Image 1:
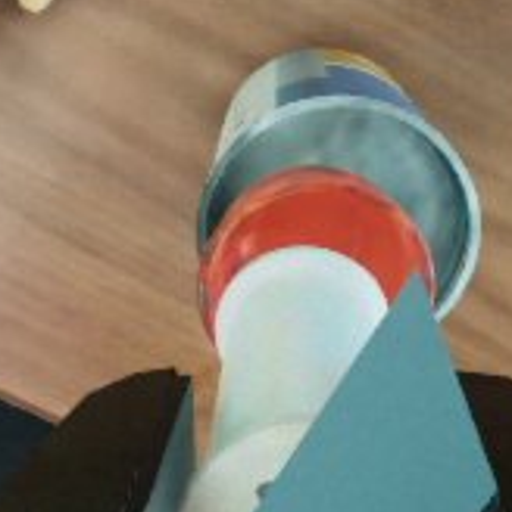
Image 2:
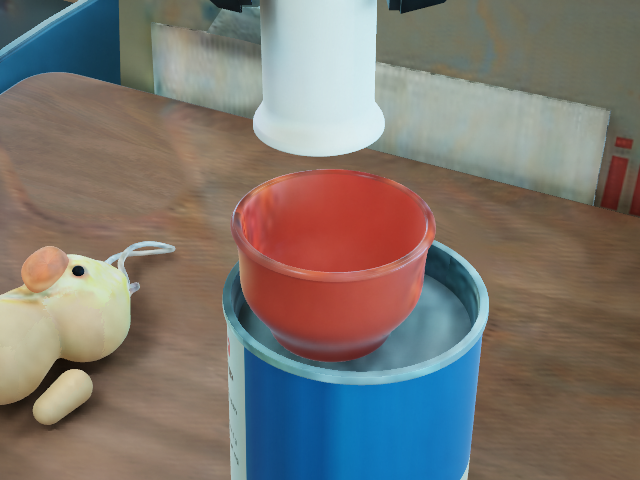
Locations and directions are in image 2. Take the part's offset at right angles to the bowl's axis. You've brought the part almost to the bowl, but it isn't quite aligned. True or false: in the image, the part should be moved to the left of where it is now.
False
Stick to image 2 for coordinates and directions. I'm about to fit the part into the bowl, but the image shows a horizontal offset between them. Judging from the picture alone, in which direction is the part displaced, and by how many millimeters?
Left, 4 mm.
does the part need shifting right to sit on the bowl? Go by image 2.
yes
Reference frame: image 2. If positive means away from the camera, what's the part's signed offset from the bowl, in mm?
+4 mm
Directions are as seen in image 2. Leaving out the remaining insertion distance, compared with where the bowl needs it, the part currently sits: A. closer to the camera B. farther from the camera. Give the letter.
B
